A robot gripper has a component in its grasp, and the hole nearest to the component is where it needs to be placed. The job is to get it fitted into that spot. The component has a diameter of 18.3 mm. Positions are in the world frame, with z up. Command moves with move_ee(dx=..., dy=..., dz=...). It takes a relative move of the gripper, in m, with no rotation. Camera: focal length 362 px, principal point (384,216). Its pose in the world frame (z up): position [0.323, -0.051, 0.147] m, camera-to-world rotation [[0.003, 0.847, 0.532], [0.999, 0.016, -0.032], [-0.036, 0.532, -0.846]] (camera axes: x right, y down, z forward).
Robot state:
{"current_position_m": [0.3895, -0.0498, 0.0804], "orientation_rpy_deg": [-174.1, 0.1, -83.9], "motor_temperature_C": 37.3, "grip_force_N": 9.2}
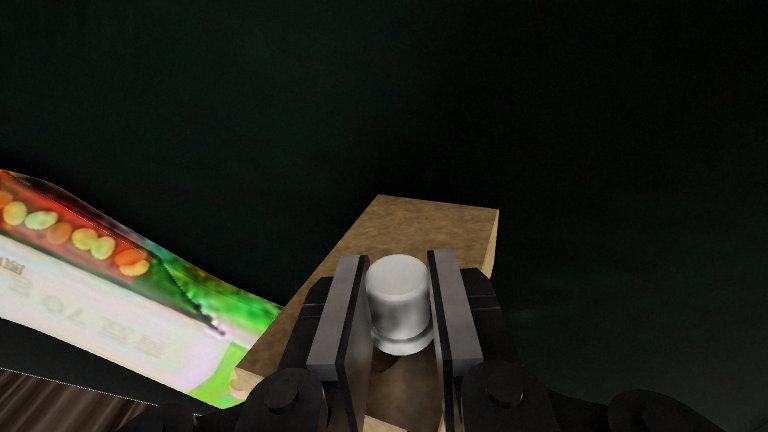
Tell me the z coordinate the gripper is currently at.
0.0804
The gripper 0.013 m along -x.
move_ee(dx=-0.0130, dy=0.0000, dz=0.0000)
